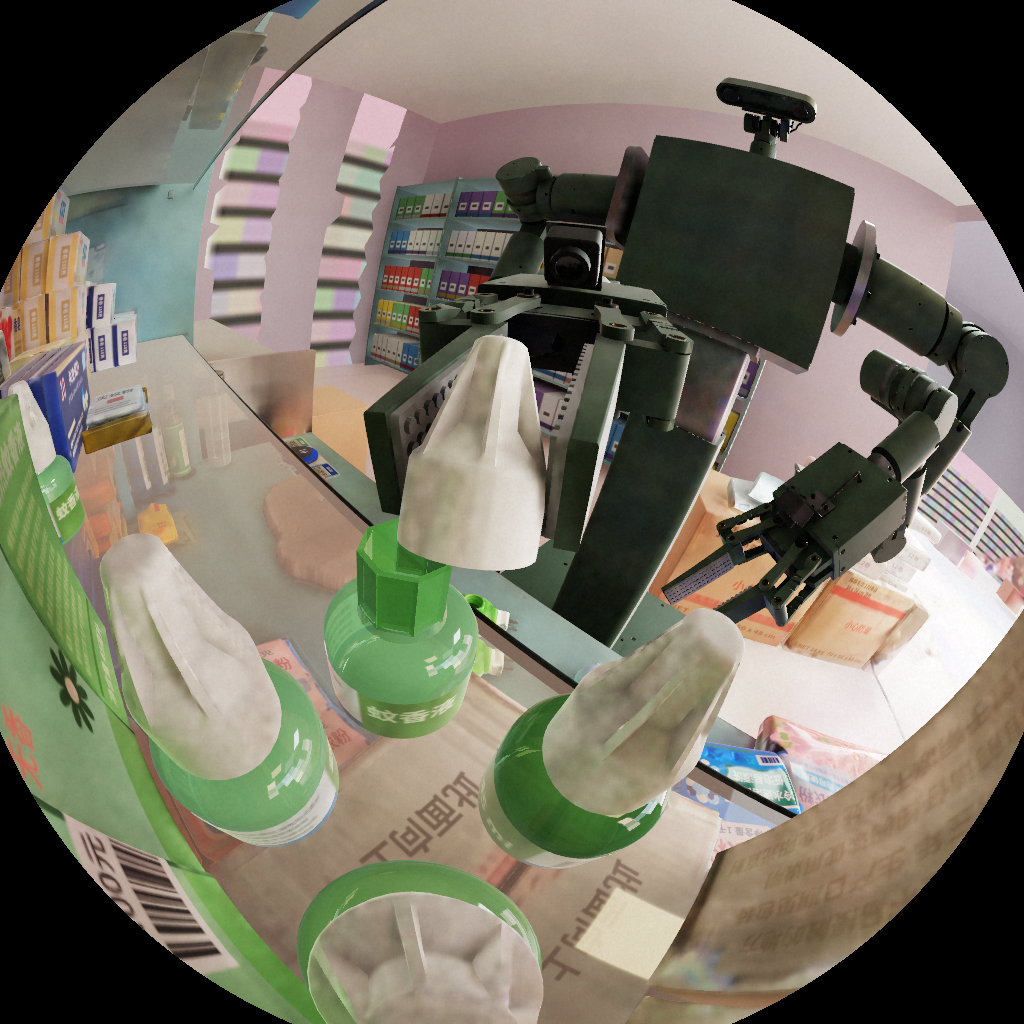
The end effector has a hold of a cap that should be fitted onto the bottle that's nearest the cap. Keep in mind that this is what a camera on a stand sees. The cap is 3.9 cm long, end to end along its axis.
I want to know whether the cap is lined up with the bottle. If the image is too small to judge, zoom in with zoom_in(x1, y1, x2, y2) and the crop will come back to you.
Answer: zoom_in(170, 240, 670, 740)
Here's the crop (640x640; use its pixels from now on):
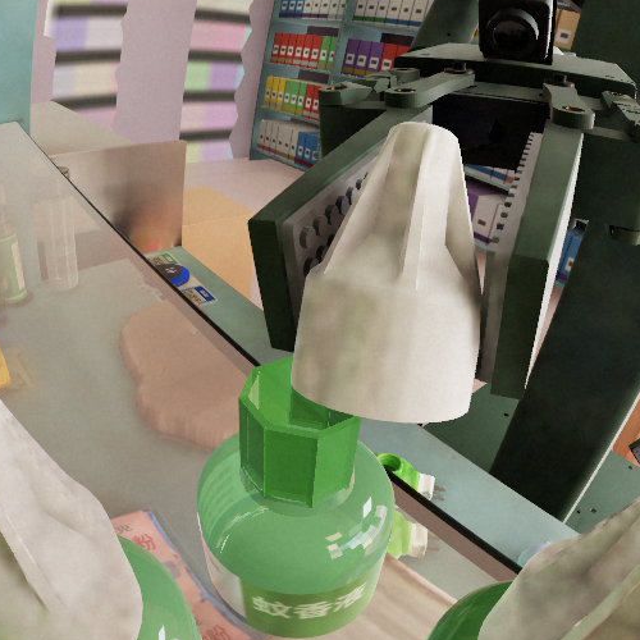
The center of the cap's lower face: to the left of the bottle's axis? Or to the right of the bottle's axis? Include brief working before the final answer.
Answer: Lower end at (379, 391), bottle at (303, 393)
Gap along the axis ≈ 6.6 mm
Pushed straight on, it lands at (373, 423)
Its miss has a component of 73.6 px to the right
Scale that way ≈ 6.19 px/mm
Offset = 73.6 / 6.19 = 11.9 mm
=> Right
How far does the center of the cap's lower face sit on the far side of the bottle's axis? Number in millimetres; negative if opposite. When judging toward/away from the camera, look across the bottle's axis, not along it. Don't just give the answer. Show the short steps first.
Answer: Lower end at (379, 391), bottle at (303, 393)
Gap along the axis ≈ 6.6 mm
Pushed straight on, it lands at (373, 423)
Its miss has a component of 19.4 px nearer to the camera
Scale that way ≈ 3.98 px/mm
Offset = 19.4 / 3.98 = 4.9 mm
=> -4.9
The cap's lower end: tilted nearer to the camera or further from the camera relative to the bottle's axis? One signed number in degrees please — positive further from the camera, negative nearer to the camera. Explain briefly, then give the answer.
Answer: If it were straight, the cap would be seen about 53° from end-on
It's seen about 74° from end-on
Its tail end leans 74 - 53 = 21° further from the camera, so its lower end points nearer to the camera
=> -21
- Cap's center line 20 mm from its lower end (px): (401, 258)
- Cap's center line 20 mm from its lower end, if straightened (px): (406, 270)
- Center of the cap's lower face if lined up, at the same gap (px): (306, 361)
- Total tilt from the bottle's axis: 21°
